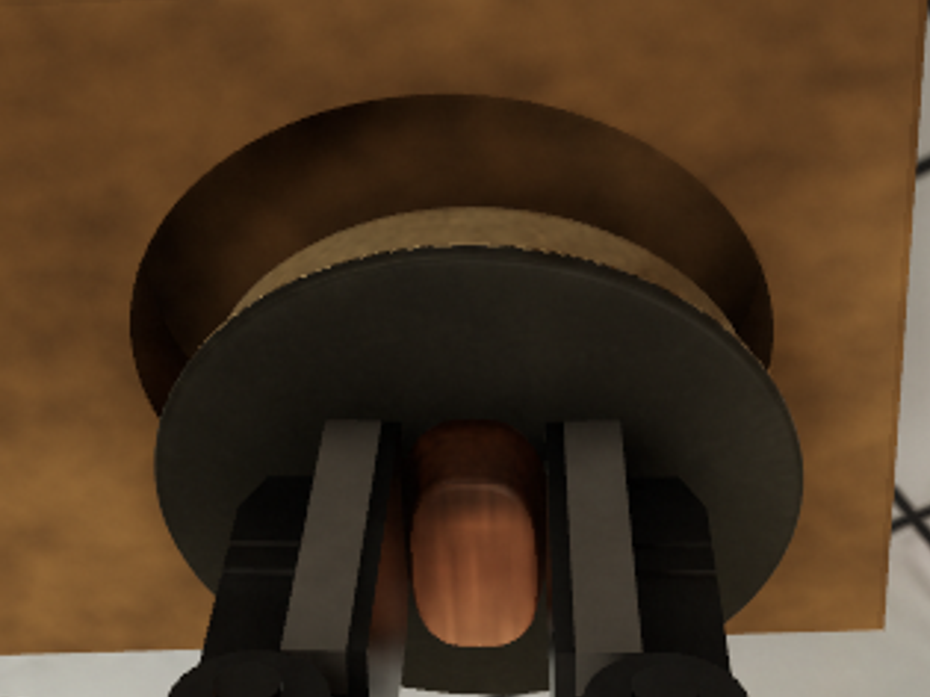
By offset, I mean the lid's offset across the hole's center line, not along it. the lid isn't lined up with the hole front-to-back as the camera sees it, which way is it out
back, away from the camera
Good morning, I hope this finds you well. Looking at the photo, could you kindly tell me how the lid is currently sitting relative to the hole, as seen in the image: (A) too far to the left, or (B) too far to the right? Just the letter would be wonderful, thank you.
B
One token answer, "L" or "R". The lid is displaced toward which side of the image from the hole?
R
